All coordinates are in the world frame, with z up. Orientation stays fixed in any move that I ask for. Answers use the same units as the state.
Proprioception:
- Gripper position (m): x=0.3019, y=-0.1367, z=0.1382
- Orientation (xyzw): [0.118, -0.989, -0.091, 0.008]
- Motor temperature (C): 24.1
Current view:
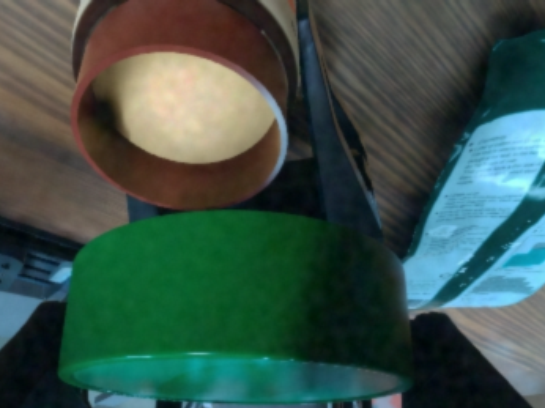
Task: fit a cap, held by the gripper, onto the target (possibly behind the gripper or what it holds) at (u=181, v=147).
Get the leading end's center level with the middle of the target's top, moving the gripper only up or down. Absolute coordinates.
x=0.3019, y=-0.1367, z=0.0903
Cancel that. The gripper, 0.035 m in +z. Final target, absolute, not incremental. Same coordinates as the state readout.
x=0.3019, y=-0.1367, z=0.1732
